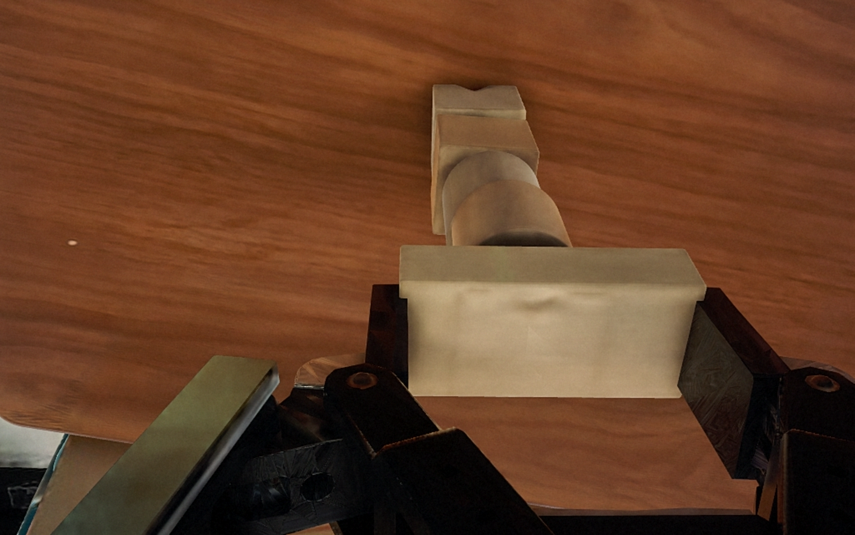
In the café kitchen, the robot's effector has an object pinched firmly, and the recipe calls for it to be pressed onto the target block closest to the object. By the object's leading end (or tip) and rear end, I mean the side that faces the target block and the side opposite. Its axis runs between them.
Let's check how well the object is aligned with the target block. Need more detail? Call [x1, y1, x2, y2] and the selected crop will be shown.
[360, 80, 740, 460]
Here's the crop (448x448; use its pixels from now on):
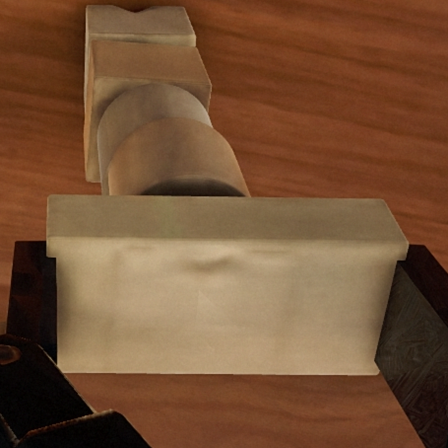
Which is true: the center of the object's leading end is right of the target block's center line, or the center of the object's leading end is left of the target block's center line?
Right
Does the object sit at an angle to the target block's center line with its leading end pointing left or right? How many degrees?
Right, 1°
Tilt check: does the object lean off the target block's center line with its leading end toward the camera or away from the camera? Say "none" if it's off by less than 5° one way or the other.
none
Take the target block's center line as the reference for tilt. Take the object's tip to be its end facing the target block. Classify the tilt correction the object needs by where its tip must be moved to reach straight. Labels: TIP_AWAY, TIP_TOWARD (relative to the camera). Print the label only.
TIP_AWAY
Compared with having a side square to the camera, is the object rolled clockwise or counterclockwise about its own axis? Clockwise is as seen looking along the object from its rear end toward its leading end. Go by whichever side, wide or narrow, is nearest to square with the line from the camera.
Clockwise
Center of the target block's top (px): (188, 243)
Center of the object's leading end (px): (209, 262)
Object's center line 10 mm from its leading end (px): (216, 293)
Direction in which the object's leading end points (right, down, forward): [-0.01, -0.51, 0.86]
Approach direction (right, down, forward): [-0.02, -0.47, 0.88]
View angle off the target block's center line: 30°
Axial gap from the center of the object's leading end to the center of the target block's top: 8 mm
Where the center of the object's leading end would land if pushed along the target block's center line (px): (203, 240)
